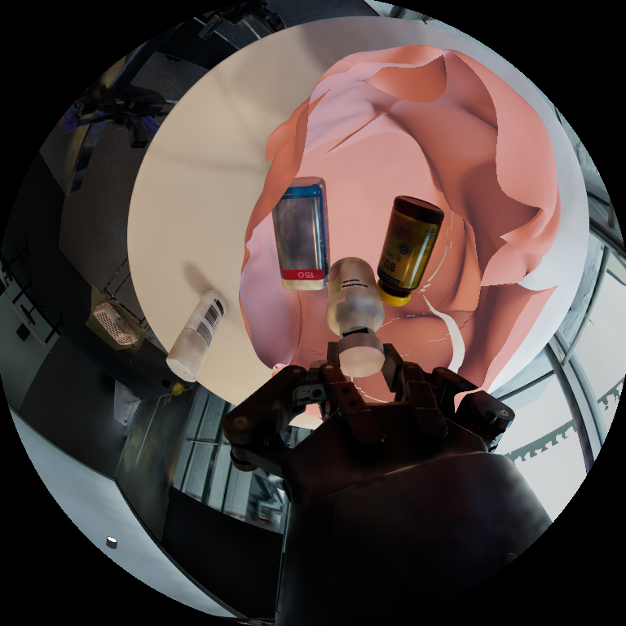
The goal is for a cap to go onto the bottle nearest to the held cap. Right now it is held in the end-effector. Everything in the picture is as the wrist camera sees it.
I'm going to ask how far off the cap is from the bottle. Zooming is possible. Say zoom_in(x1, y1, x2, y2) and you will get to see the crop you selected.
zoom_in(310, 290, 410, 390)
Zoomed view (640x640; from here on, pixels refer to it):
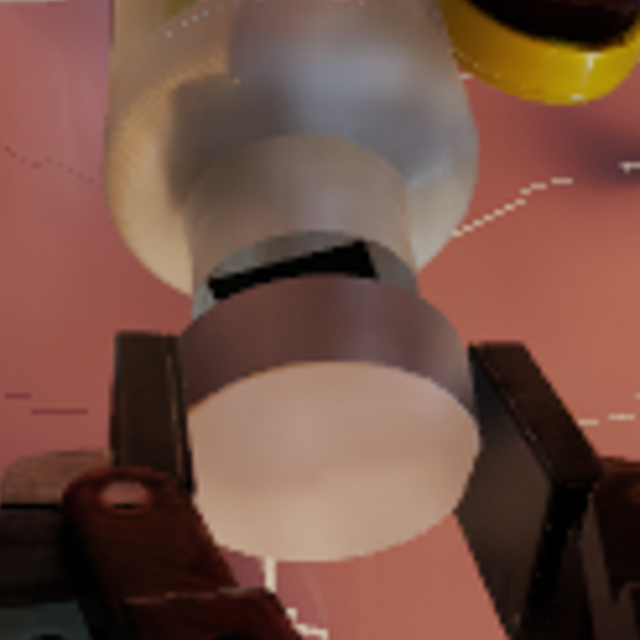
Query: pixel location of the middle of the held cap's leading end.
(314, 387)
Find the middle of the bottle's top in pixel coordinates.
(306, 311)
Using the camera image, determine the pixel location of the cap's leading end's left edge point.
(160, 401)
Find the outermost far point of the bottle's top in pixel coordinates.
(313, 382)
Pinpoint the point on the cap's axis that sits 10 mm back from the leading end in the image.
(319, 451)
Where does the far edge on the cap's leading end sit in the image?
(323, 481)
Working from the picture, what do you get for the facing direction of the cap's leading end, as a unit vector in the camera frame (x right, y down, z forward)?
[0.09, -0.63, 0.77]
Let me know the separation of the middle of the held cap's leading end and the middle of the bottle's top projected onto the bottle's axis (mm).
13.9 mm
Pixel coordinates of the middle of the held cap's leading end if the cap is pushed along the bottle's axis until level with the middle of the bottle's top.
(306, 301)
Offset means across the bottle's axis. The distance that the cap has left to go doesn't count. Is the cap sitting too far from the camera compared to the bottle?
No
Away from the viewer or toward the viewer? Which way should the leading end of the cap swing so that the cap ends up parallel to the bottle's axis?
Toward
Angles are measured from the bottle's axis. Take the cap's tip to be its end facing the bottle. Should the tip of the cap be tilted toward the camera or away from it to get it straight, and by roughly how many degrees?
Toward the camera, 4°
